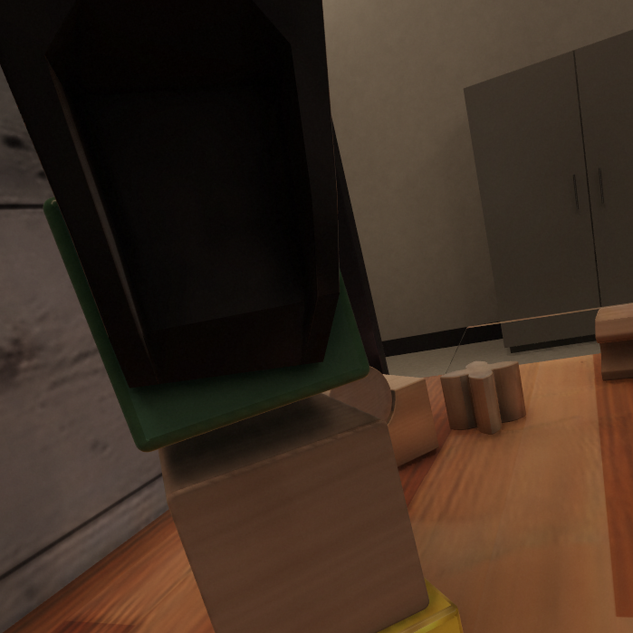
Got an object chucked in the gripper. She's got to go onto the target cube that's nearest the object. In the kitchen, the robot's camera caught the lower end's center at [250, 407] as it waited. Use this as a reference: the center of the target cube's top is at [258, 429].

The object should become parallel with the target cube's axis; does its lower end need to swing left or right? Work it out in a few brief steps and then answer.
Lower end at [250, 407]
10 mm back along its center line: [226, 339]
If it were straight, that would be at [229, 338]
The difference has a component of 3.0 px left
At about 7.41 px/mm, that's 3.0 / 7.41 = 0.4 mm
Its upper end leans asin(0.4 / 10) = 2° that way, so its lower end points right
Final answer: Left

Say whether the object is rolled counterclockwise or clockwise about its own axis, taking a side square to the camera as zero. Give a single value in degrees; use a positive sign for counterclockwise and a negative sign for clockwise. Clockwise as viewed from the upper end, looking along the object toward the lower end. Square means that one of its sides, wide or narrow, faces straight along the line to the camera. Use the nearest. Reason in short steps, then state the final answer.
Across its lower end, its midline runs from [146, 442] to [343, 375]
Square to the camera, that would run from [147, 441] to [345, 375]
So it's rolled about 5° counterclockwise
Final answer: +5

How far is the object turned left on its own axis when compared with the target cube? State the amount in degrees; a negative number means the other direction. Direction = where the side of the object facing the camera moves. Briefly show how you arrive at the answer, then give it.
Across its lower end, its midline runs from [146, 442] to [343, 375]
Matched to the target cube, that would run from [146, 442] to [342, 375]
So it's rolled about 2° left
Final answer: +2

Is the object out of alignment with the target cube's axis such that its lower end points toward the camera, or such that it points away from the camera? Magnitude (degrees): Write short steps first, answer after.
If it were straight, the object would be seen about 78° from end-on
It's seen about 85° from end-on
Its upper end leans 85 - 78 = 7° away from the camera, so its lower end points toward the camera
Final answer: 7° toward

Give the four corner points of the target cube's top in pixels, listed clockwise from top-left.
[154, 439], [318, 388], [387, 417], [163, 496]

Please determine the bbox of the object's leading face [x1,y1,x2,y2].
[138, 375, 376, 457]

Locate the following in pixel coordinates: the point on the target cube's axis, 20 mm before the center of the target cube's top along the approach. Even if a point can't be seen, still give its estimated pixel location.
[217, 294]

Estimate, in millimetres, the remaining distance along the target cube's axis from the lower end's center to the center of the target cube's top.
4.0 mm
